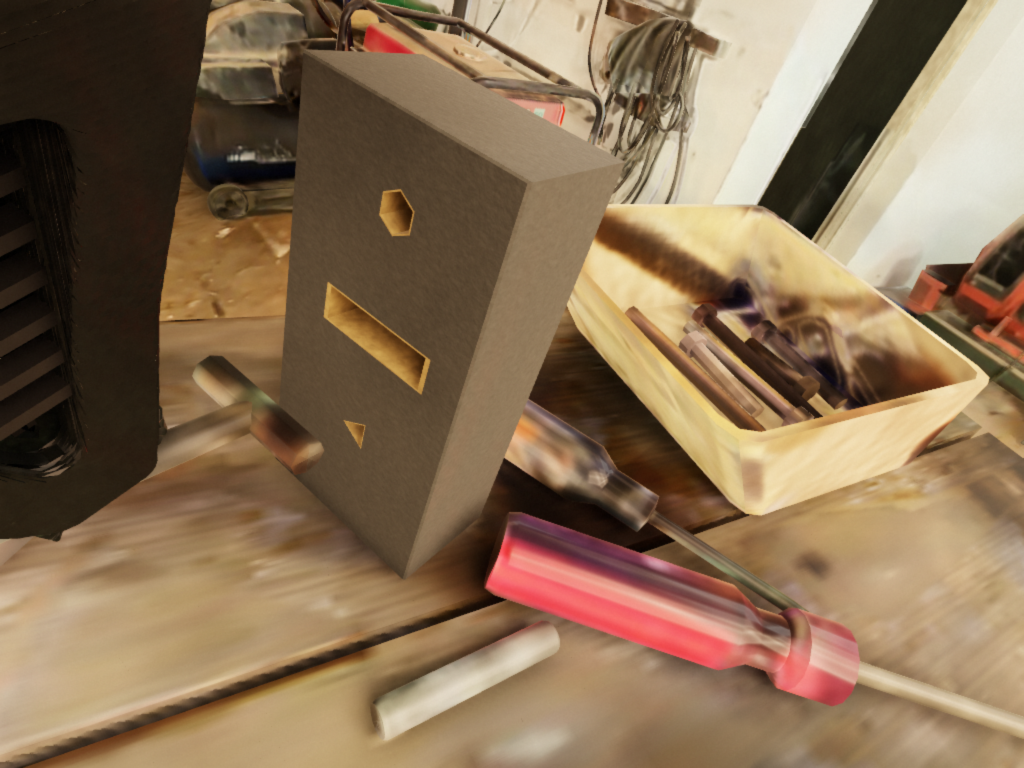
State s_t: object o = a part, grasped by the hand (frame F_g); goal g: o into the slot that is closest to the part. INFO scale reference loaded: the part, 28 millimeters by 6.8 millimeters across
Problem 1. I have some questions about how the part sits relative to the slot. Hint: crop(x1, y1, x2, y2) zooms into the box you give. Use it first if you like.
crop(130, 110, 670, 650)
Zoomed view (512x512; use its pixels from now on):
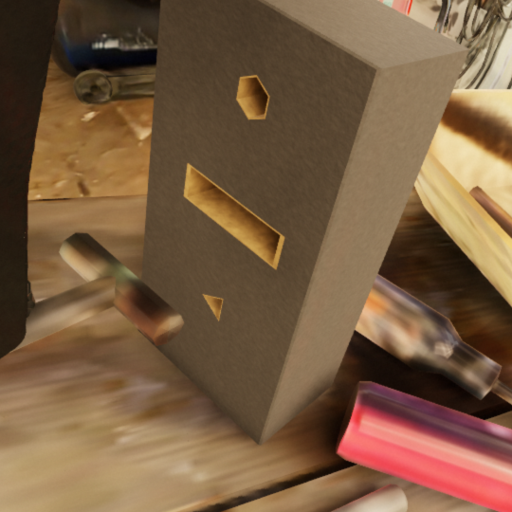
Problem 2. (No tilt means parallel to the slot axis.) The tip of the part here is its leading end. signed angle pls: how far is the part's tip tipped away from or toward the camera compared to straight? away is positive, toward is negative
+1.6°
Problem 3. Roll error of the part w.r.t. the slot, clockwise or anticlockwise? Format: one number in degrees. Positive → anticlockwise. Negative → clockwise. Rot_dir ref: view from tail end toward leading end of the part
1.2
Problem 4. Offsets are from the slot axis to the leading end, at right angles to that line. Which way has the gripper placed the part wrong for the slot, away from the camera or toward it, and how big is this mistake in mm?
Toward the camera, 7.0 mm.
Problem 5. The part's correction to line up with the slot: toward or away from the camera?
Away
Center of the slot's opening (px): [231, 215]
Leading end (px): [135, 280]
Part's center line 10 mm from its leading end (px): [87, 300]
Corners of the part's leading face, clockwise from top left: [92, 230], [185, 312], [182, 332], [91, 251]
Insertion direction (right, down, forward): [0.59, -0.37, 0.72]
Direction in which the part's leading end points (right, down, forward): [0.58, -0.34, 0.74]
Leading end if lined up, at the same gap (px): [109, 265]
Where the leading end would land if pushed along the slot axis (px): [256, 226]
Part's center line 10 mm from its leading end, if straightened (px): [87, 301]
